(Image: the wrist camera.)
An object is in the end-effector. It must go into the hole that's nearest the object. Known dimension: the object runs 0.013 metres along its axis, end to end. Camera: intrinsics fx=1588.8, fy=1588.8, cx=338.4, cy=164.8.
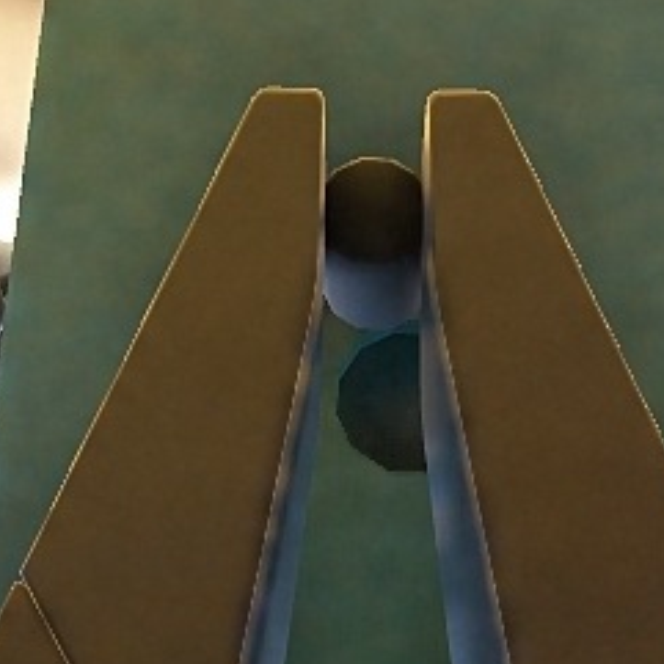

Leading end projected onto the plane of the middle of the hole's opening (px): (374, 330)
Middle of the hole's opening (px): (410, 394)
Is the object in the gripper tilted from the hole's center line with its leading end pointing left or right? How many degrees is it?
Right, 1°
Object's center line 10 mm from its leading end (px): (373, 224)
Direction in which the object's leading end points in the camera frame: [0.04, 0.44, 0.90]
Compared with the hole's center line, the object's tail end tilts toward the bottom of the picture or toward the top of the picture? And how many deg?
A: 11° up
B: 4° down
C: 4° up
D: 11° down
A
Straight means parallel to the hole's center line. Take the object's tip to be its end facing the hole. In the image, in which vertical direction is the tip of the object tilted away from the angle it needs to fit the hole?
Down
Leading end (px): (375, 281)
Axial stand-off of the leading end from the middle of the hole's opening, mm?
Unclear from nearly end-on: roughly 21 to 35 mm. A look from the side would help.
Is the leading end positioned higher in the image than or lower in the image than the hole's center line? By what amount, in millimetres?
Higher, 5 mm
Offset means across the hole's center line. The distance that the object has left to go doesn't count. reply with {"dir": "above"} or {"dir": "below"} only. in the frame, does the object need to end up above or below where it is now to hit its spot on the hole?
{"dir": "below"}
